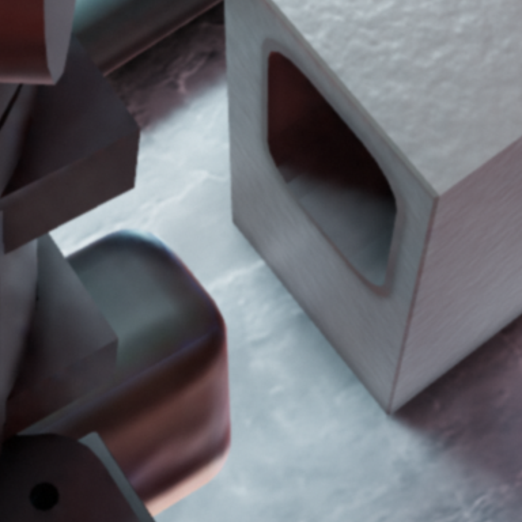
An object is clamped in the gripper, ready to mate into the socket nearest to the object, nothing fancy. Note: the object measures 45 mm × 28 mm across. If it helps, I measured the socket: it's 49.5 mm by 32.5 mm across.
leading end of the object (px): (200, 337)
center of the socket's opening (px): (327, 173)
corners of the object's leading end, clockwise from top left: (158, 220), (234, 314), (239, 447), (169, 356)
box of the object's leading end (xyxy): [158, 220, 239, 447]
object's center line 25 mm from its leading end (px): (59, 418)
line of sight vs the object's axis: 74 degrees
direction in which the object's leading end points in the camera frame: [0.80, -0.42, 0.43]
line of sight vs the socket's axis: 75 degrees
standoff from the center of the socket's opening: 32.2 mm
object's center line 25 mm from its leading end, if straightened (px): (65, 434)
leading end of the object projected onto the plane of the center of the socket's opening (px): (362, 220)
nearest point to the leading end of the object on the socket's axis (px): (165, 287)
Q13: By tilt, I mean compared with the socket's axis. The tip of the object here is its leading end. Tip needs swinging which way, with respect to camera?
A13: Toward the camera.
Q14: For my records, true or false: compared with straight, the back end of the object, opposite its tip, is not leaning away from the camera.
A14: True
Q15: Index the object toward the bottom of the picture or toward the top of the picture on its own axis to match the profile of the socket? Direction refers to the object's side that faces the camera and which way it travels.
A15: down
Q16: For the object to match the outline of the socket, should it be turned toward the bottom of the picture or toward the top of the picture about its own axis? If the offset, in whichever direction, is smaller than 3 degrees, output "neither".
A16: down
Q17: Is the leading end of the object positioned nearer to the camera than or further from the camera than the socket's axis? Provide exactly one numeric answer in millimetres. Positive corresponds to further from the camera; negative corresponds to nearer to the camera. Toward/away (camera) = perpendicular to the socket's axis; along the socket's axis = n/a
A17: -0.6
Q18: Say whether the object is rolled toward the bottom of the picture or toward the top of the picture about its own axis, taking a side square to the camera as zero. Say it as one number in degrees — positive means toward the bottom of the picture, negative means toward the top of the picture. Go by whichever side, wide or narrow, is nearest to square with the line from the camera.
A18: -30
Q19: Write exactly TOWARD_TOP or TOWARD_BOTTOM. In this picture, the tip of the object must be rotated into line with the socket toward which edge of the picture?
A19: TOWARD_TOP
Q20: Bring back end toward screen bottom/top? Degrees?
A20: Toward screen bottom, 6°
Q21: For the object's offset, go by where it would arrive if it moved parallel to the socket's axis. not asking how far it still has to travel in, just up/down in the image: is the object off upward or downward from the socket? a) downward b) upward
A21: a
